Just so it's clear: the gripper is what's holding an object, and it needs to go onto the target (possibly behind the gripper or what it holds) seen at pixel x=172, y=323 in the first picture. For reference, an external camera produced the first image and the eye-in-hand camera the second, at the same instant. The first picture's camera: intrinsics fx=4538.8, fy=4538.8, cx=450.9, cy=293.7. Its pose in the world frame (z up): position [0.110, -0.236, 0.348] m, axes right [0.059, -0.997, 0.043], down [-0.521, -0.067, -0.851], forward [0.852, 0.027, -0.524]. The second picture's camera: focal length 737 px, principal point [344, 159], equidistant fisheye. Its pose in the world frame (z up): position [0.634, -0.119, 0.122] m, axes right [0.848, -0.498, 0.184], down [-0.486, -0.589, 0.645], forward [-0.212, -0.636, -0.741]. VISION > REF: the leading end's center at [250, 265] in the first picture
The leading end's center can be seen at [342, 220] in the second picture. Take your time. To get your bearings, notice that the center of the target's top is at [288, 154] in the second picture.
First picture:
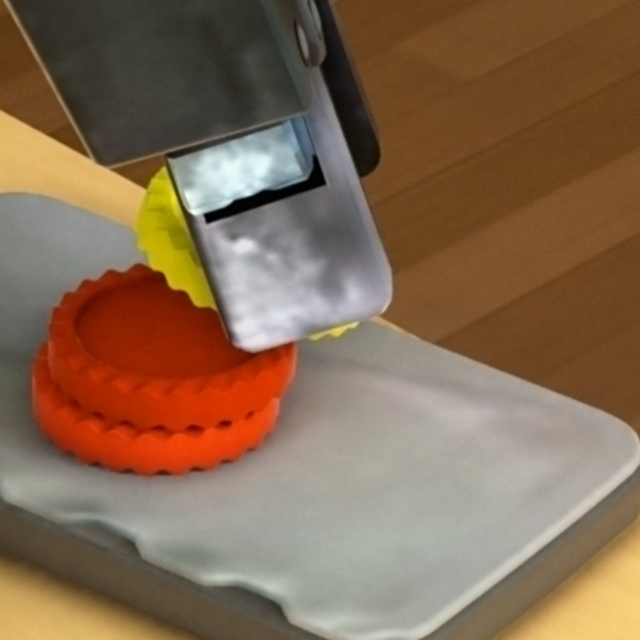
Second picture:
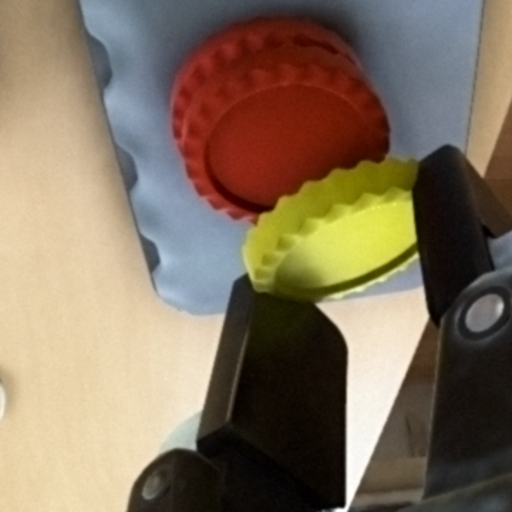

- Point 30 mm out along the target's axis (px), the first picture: [175, 120]
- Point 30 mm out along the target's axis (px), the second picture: [320, 311]
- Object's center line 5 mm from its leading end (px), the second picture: [354, 248]
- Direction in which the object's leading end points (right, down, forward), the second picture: [-0.36, -0.79, 0.50]
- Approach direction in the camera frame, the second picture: [-0.18, -0.65, 0.74]
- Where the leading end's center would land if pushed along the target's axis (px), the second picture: [333, 184]
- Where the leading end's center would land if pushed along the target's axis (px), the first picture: [248, 319]
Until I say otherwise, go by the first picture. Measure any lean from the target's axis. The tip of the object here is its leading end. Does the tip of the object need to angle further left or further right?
Further right
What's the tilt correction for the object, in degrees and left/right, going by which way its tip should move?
19° right
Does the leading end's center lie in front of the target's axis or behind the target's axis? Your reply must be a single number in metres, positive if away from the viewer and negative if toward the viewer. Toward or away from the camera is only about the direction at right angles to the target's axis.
0.0013
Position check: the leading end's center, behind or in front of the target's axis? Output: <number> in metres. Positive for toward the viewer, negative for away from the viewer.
-0.0013
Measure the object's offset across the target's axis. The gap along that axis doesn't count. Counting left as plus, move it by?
9.8 mm
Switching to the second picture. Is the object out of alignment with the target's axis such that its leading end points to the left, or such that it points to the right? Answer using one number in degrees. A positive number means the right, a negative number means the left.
-9
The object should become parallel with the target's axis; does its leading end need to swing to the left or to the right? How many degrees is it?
9° right
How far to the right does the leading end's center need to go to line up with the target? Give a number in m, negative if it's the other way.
-0.0057
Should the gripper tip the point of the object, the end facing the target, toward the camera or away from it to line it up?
Away from it
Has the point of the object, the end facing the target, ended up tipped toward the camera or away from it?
Toward the camera
